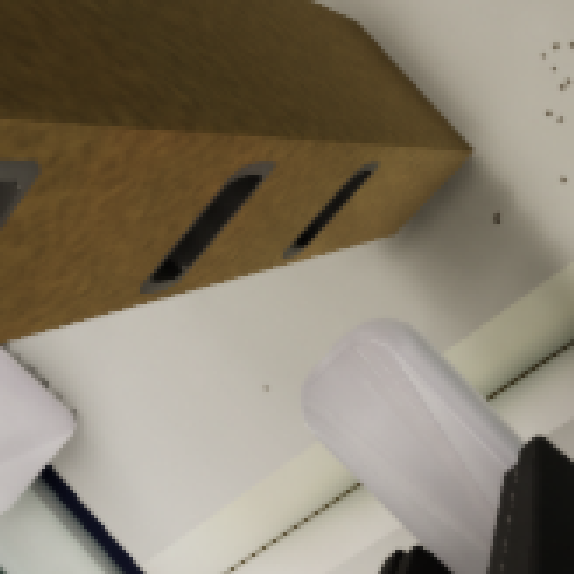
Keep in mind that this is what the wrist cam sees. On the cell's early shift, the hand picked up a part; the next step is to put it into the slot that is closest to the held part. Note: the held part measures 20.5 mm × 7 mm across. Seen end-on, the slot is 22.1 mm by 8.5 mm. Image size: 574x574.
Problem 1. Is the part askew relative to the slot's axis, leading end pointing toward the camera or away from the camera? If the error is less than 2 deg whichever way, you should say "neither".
neither
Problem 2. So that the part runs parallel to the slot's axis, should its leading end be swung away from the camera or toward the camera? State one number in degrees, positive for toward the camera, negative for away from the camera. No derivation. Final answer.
-1
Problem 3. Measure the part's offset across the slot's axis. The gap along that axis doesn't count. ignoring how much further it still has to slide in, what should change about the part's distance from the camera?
make it farther
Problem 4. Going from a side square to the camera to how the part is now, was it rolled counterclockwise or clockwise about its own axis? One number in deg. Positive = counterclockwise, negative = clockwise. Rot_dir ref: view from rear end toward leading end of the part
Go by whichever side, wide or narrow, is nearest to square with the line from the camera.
32
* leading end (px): [330, 349]
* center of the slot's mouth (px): [205, 230]
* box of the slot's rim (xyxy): [152, 174, 261, 282]
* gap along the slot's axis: 26 mm
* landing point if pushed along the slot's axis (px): [188, 203]
